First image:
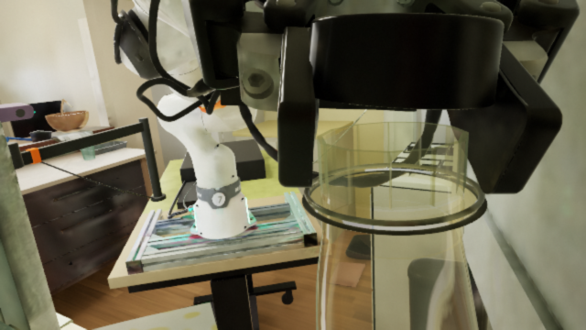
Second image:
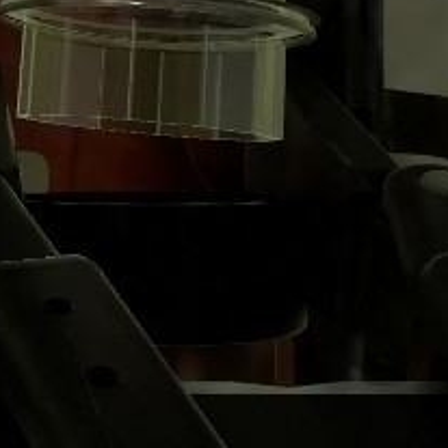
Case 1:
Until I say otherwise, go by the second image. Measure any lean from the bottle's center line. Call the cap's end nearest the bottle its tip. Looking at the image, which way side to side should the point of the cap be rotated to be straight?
Right

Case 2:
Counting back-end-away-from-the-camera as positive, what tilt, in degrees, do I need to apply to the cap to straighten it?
-2 degrees

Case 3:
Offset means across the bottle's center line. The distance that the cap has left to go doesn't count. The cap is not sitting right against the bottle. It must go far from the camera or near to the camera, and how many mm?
Near to the camera, by 1.9 mm.

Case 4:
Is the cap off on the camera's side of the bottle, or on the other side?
the other side

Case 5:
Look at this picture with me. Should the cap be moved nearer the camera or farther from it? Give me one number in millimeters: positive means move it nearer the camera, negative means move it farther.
+1.9 mm
